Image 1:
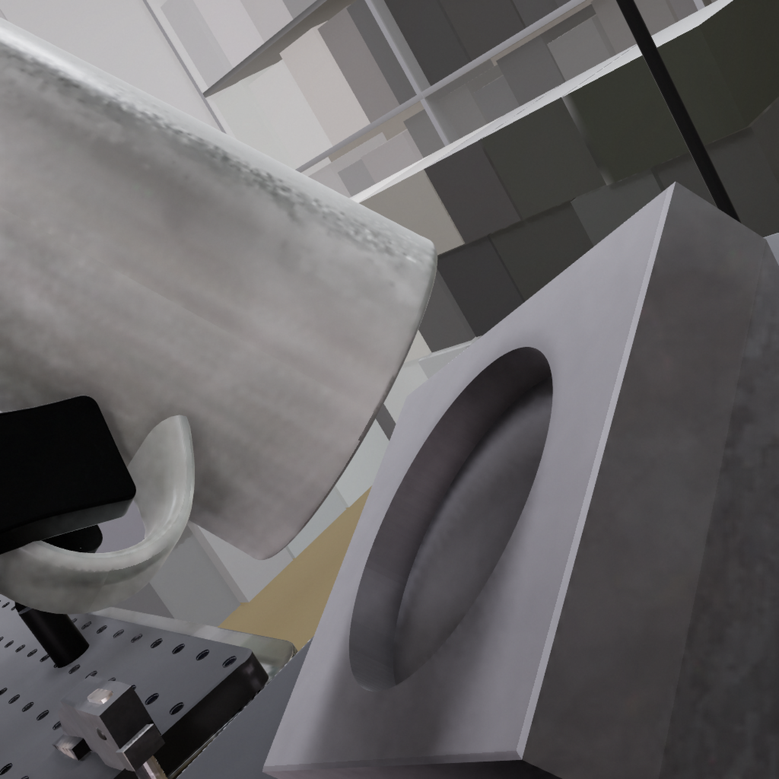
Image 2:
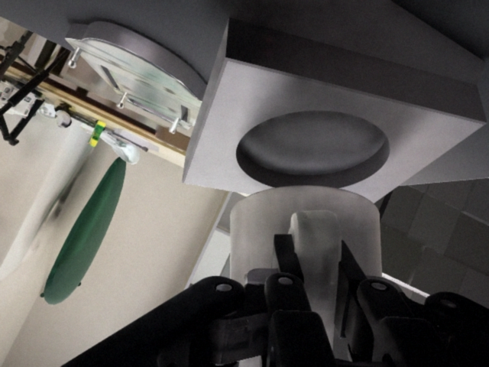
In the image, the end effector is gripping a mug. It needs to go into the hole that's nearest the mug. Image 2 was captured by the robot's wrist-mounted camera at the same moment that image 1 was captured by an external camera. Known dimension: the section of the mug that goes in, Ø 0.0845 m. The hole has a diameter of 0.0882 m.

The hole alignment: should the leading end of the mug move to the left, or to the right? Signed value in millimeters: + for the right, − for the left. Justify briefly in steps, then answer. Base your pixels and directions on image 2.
Leading end at (302, 217), hole at (310, 157)
Gap along the axis ≈ 32.1 mm
Pushed straight in, it lands at (301, 169)
Its miss has a component of 9.1 px to the left
Scale that way ≈ 1.69 px/mm
Offset = 9.1 / 1.69 = 5.4 mm
Final answer: 5.4
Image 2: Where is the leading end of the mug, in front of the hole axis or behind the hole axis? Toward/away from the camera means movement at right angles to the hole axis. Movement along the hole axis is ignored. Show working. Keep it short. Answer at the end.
Image 2: leading end at (302, 217), hole at (310, 157)
Image 1: leading end at (344, 399), hole at (442, 511)
Let g be the gap along the axis, d the offset away from image 2's camera, and s the offset to the right in image 2
s ≈ -5.4 mm
In image 2 it looks 34.2 mm out along the axis: 0.85 g + 0.52 d + 0.01 s = 34.2
In image 1 it looks -12.7 mm across the axis (down is positive): -0.66 d + 0.76 s = -12.7
Solving: g = 32.3 mm, d = 13.0 mm
Final answer: Behind
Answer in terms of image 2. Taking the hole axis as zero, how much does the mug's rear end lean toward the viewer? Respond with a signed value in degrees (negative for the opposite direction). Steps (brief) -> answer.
If it were straight, the mug would be seen about 67° from end-on
It's seen about 68° from end-on
Its rear end leans 68 - 67 = 1° away from the viewer, so its leading end points toward the viewer
Final answer: -1
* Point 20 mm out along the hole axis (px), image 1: (369, 473)
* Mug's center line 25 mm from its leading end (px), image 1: (251, 348)
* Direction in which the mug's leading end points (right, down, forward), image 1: [0.85, 0.48, 0.21]
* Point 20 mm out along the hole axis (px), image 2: (311, 188)
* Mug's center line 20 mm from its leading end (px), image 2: (303, 250)
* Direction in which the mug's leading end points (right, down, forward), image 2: [0.05, -0.89, 0.45]
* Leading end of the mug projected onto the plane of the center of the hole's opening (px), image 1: (459, 460)
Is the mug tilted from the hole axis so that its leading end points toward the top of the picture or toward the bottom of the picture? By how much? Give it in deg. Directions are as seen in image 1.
1° down
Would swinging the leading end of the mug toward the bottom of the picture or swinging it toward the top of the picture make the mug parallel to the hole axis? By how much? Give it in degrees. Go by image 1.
1° up
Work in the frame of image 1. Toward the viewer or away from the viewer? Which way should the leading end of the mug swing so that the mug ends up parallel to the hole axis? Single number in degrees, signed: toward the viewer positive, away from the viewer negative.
0
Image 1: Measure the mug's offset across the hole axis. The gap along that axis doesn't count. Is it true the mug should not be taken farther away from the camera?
Yes
